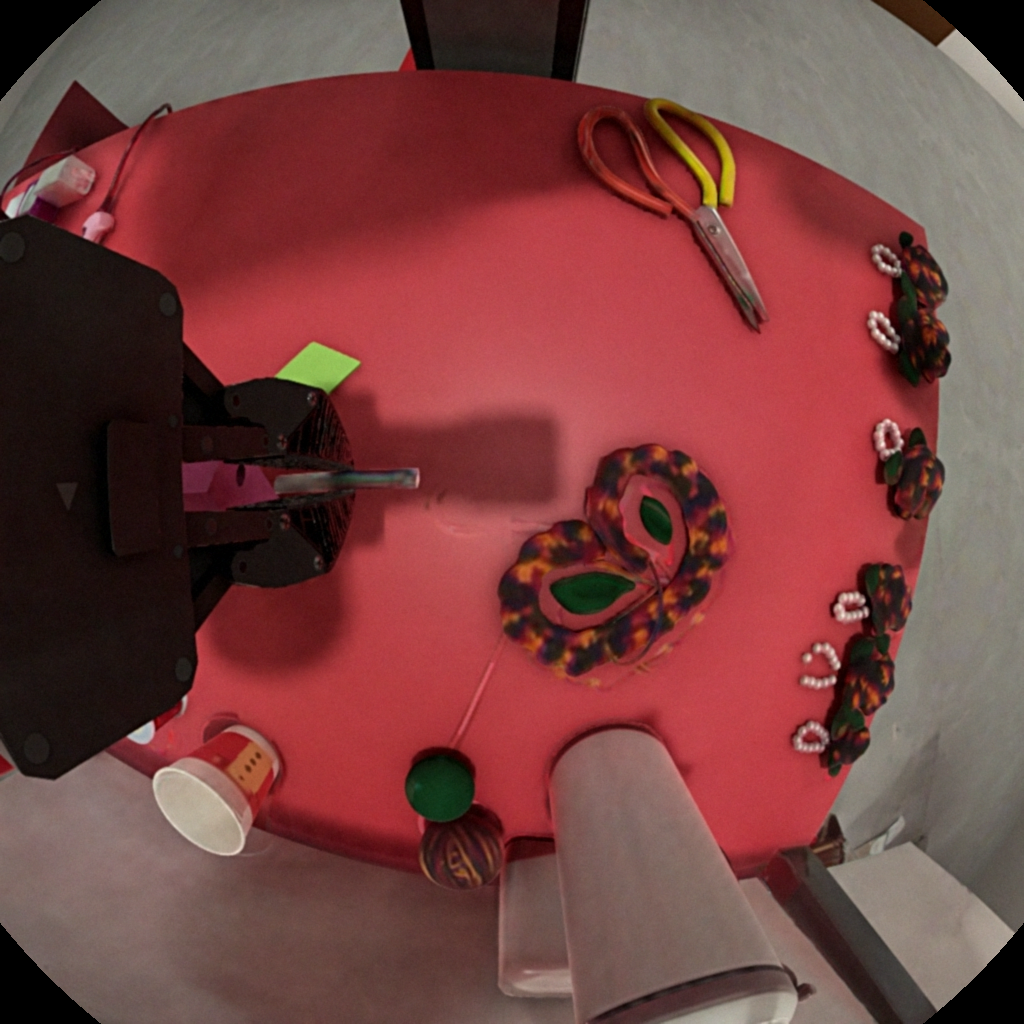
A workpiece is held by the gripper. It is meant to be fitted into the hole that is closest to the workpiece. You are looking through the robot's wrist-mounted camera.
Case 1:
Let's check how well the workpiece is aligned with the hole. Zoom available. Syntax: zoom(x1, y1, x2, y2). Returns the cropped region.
zoom(210, 390, 370, 550)
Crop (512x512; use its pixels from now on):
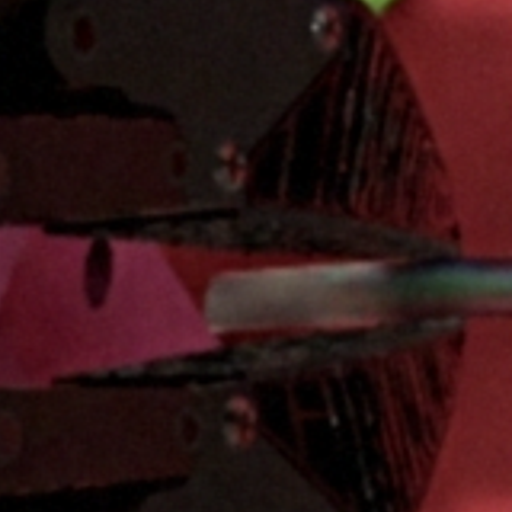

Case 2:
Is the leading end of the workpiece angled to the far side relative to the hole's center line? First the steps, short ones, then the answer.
If it were straight, the workpiece would be seen about 61° from end-on
It's seen about 55° from end-on
Its back end leans 61 - 55 = 6° to the near side, so its leading end points to the far side
Answer: Yes

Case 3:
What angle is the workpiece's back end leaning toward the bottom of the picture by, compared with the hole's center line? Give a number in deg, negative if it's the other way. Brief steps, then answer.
Leading end at (215, 302)
30 mm back along its center line: (383, 293)
If it were straight, that would be at (393, 297)
The difference has a component of 3.9 px toward the top of the picture
At about 6.98 px/mm, that's 3.9 / 6.98 = 0.6 mm
Its back end leans asin(0.6 / 30) = 1° that way, so its leading end points toward the bottom of the picture
Answer: -1

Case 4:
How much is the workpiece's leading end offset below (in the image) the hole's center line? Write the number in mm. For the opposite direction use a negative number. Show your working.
Leading end at (215, 302), hole at (98, 271)
Gap along the axis ≈ 23.1 mm
Pushed straight in, it lands at (93, 306)
Its miss has a component of 34.9 px toward the bottom of the picture
Scale that way ≈ 6.4 px/mm
Offset = 34.9 / 6.4 = 5.5 mm
Answer: 5.5

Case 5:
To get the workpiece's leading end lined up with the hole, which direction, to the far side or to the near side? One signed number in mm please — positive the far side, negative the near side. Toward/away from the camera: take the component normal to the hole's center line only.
1.7

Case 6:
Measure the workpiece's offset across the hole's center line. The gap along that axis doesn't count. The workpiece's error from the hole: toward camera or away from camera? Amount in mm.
Toward camera, 1.7 mm.
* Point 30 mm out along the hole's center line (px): (259, 264)
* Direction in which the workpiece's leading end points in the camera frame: [-0.99, 0.02, 0.10]
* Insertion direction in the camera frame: [-1.00, 0.01, -0.01]
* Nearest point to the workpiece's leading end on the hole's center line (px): (220, 266)
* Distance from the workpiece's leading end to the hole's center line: 5.7 mm
